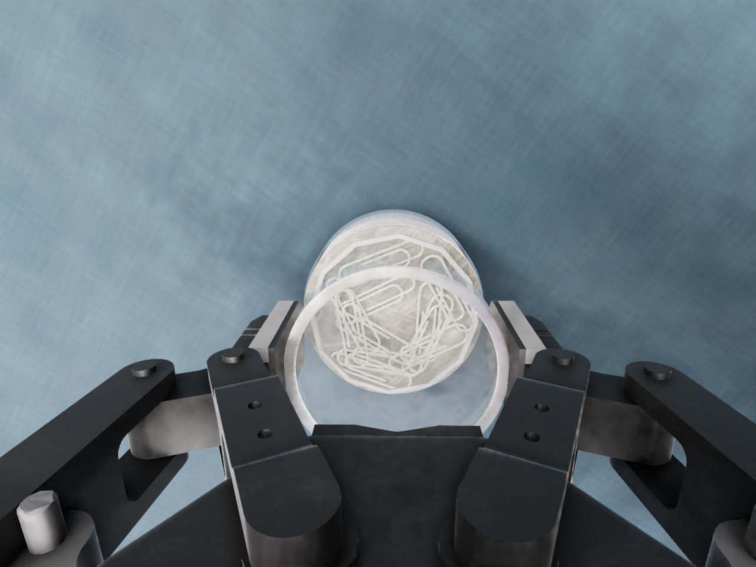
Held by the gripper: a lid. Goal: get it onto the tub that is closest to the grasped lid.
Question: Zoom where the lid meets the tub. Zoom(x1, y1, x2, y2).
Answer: zoom(170, 130, 560, 520)
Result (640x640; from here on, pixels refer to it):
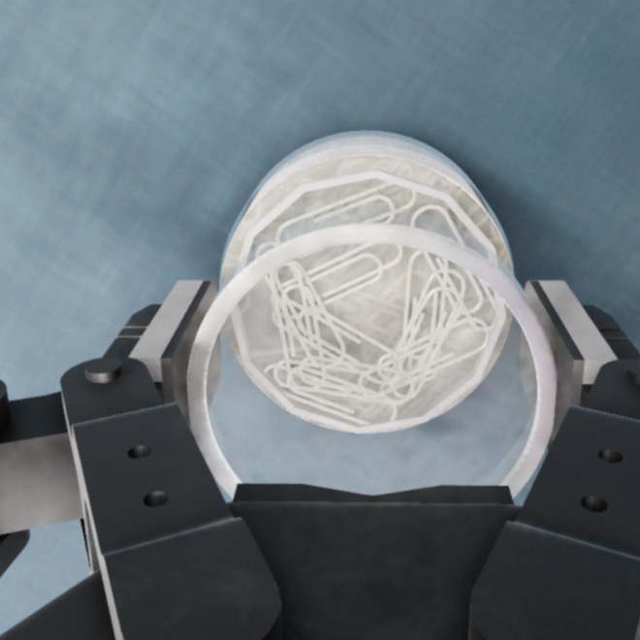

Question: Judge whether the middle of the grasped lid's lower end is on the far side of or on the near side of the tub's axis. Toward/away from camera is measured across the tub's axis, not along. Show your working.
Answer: Leading end at [370, 370], tub at [366, 308]
Gap along the axis ≈ 15.0 mm
Pushed straight on, it lands at [369, 338]
Its miss has a component of 29.5 px to the far side
Scale that way ≈ 4.75 px/mm
Offset = 29.5 / 4.75 = 6.2 mm
Answer: far side

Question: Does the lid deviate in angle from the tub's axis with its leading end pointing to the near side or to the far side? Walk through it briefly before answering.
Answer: If it were straight, the lid would be seen about 25° from end-on
It's seen about 26° from end-on
Its back end leans 26 - 25 = 1° to the far side, so its leading end points to the near side
Answer: near side

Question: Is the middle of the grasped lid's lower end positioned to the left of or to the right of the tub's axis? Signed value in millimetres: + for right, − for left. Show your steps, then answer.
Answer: Leading end at [370, 370], tub at [366, 308]
Gap along the axis ≈ 15.0 mm
Pushed straight on, it lands at [369, 338]
Its miss has a component of 2.2 px right
Scale that way ≈ 5.09 px/mm
Offset = 2.2 / 5.09 = 0.4 mm
Answer: 0.4
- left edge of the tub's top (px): [227, 311]
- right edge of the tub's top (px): [507, 305]
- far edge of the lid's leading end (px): [373, 514]
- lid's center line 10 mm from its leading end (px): [370, 397]
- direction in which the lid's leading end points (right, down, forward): [0.03, -0.31, 0.95]
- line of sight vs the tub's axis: 20°
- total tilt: 2°
